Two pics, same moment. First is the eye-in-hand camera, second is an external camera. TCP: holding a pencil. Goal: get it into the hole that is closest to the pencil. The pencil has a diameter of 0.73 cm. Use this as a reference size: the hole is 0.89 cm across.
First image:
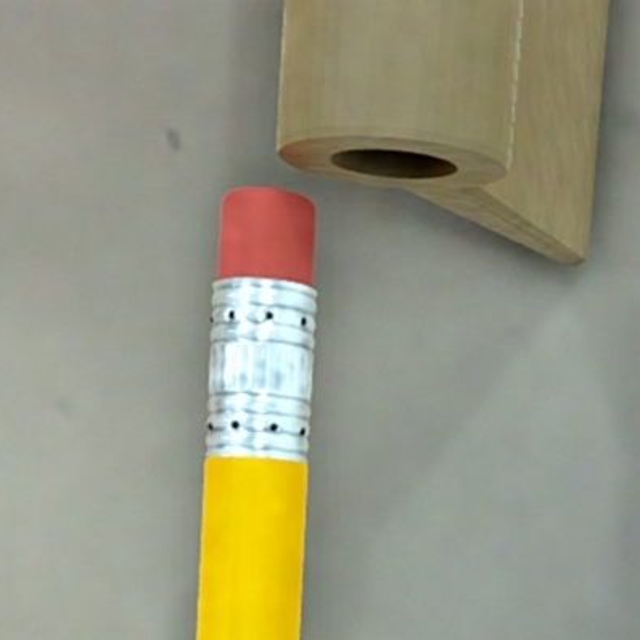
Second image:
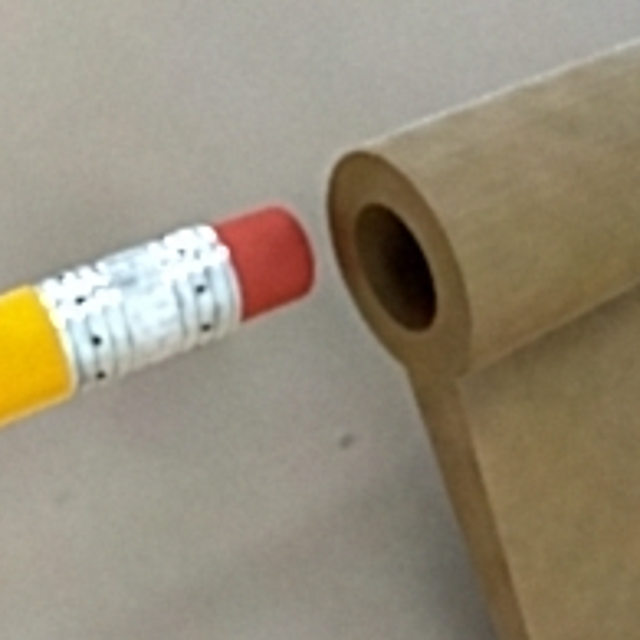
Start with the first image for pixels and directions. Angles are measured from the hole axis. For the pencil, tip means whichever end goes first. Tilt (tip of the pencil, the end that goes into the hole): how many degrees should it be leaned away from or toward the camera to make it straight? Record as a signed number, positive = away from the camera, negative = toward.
-5°

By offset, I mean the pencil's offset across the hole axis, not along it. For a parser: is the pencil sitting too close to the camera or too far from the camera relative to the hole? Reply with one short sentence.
It is too far from the camera.

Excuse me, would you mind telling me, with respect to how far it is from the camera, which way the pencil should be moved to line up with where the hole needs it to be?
Nearer the camera

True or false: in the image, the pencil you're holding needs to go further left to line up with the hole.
False

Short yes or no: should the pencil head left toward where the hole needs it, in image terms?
No
